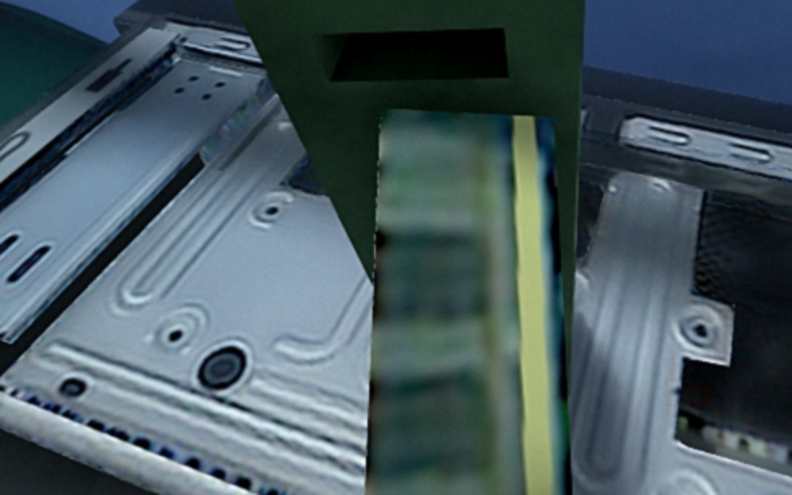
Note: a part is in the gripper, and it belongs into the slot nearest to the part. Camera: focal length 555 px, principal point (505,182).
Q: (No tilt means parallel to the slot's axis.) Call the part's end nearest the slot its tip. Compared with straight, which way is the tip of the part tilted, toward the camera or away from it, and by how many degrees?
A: Toward the camera, 24°
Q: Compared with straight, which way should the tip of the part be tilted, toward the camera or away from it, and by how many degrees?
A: Away from the camera, 24°
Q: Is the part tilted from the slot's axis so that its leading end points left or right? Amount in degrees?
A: left, 11°
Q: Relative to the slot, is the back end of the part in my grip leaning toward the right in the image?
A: Yes
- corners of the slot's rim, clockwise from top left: (310,34), (504,27), (508,78), (329,82)
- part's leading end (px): (468,117)
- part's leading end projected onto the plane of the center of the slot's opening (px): (476,61)
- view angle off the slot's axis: 38°
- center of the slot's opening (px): (411,56)
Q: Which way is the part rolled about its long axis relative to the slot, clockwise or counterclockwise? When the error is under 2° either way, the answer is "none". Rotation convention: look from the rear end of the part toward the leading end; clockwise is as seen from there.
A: clockwise
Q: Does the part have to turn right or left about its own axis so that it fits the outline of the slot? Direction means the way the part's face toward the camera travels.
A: left
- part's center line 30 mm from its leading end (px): (471,445)
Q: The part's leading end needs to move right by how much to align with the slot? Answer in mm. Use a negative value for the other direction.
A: -7.0
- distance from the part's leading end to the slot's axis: 7.2 mm
